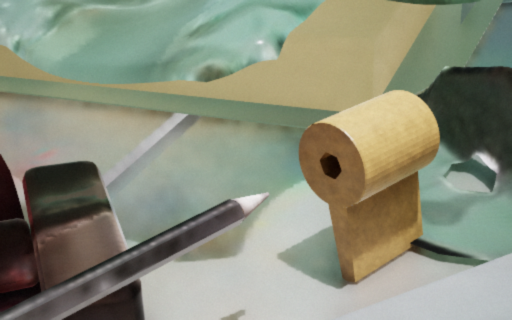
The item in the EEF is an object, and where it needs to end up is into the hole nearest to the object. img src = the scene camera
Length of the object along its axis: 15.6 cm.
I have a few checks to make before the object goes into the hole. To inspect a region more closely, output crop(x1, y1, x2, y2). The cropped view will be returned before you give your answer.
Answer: crop(190, 90, 420, 320)
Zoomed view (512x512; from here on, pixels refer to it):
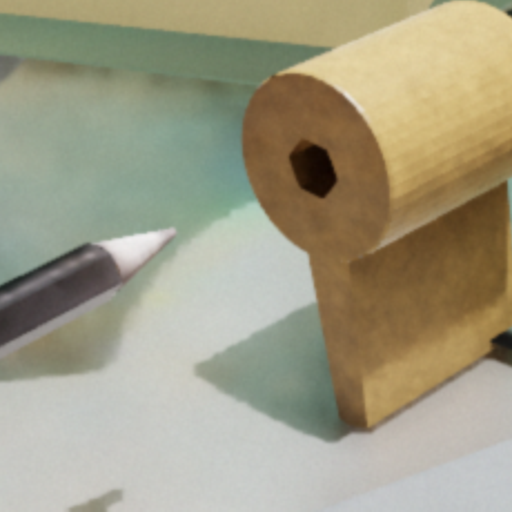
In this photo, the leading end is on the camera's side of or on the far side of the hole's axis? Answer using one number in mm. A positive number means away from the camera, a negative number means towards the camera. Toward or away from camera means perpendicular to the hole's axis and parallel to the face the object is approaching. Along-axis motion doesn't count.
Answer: -1.5
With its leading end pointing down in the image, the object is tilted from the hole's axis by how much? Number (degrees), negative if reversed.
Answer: -1.4
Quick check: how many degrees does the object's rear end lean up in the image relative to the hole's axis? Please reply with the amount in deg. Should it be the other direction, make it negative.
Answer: -1.4
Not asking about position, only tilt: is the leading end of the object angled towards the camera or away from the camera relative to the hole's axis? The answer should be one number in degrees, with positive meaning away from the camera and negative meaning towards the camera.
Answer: 1.9
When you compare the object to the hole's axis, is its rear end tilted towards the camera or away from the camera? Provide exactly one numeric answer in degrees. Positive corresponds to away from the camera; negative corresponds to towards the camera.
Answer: -1.9
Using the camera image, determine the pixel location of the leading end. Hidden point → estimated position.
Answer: [174, 231]
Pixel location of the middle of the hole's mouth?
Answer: [312, 168]
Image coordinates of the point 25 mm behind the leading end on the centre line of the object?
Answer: [21, 310]
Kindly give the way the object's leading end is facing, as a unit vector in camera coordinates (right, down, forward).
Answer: [0.70, -0.33, 0.63]
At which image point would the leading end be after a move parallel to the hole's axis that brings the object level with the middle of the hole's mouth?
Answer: [318, 163]
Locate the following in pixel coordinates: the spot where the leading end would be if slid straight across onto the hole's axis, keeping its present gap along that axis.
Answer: [168, 236]
